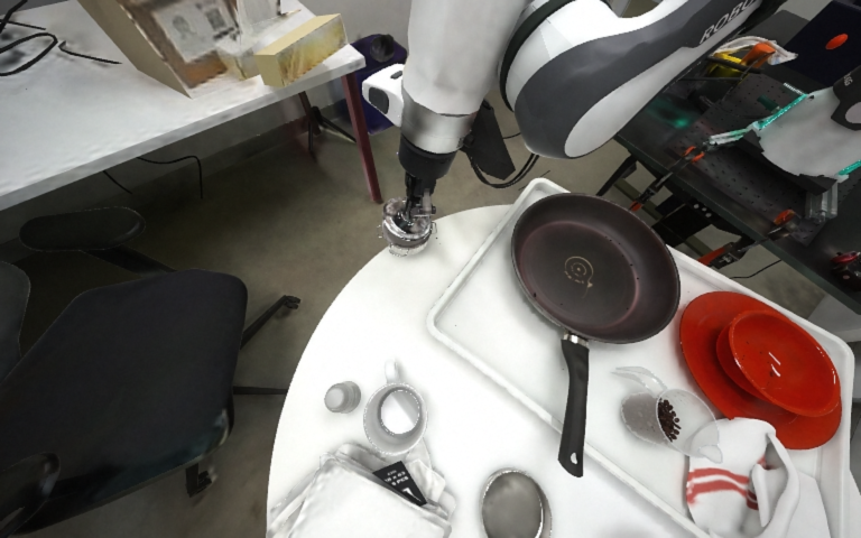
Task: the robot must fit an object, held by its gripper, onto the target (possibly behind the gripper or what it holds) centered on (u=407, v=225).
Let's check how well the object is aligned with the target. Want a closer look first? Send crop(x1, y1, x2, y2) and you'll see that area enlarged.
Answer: crop(340, 160, 460, 280)
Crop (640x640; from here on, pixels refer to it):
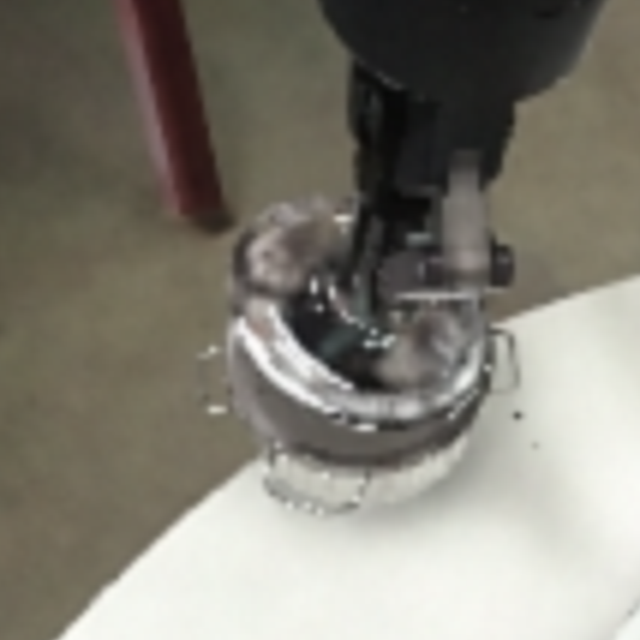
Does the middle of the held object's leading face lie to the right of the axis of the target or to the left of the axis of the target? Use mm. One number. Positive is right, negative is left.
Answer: +2
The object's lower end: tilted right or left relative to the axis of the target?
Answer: left
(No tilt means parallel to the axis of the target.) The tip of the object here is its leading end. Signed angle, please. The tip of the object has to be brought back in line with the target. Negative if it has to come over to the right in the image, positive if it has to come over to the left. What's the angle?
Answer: -21°
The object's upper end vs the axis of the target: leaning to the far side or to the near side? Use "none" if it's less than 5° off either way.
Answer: none
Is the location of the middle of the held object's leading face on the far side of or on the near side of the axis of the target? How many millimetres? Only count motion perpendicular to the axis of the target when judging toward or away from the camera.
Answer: Can't tell exactly from this view: probably between 14 mm to the near side and 2 mm to the near side. I'd look again from closer, or from another side.
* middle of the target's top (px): (360, 347)
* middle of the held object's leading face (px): (362, 310)
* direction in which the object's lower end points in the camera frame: [-0.40, 0.41, 0.82]
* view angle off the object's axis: 41°
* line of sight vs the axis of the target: 34°
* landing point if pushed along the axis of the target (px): (365, 356)
